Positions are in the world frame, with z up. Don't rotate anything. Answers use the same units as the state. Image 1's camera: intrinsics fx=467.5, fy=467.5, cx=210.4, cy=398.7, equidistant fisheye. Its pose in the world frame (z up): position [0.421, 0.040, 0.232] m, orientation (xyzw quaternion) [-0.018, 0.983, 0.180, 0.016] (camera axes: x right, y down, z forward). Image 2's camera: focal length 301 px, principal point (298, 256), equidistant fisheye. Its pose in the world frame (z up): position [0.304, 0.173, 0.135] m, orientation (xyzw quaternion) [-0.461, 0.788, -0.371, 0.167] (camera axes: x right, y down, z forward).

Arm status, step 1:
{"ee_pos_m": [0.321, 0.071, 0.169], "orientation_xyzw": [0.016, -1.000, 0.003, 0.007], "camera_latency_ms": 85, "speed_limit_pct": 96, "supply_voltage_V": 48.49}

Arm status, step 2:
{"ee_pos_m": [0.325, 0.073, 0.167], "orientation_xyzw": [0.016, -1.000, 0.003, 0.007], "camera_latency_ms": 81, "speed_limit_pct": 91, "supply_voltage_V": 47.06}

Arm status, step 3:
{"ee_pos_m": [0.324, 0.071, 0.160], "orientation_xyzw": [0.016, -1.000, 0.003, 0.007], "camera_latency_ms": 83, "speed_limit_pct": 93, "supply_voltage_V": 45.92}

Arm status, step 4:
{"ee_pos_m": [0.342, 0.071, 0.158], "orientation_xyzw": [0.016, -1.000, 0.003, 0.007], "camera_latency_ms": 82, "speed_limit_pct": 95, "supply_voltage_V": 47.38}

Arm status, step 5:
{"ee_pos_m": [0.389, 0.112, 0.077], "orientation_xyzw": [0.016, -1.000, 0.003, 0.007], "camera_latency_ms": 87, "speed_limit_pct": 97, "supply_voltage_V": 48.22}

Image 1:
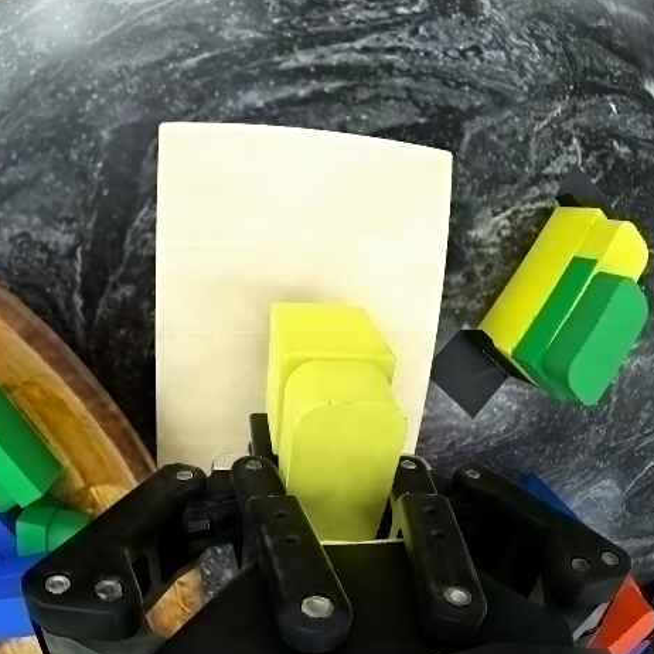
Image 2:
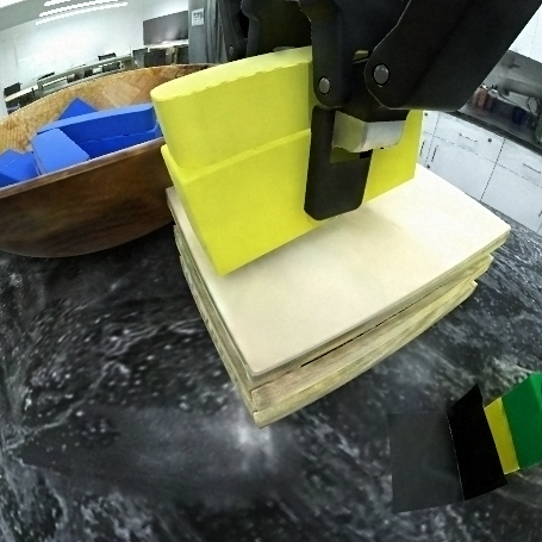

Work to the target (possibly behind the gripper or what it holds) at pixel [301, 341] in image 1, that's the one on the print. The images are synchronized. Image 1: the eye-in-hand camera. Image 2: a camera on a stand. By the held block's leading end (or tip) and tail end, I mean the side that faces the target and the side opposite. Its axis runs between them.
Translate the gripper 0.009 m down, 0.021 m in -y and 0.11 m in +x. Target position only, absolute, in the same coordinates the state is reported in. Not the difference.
[0.499, 0.091, 0.068]
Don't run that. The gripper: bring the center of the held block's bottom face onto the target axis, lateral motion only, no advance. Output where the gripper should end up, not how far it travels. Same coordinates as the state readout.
[0.392, 0.083, 0.077]
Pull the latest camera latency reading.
87 ms
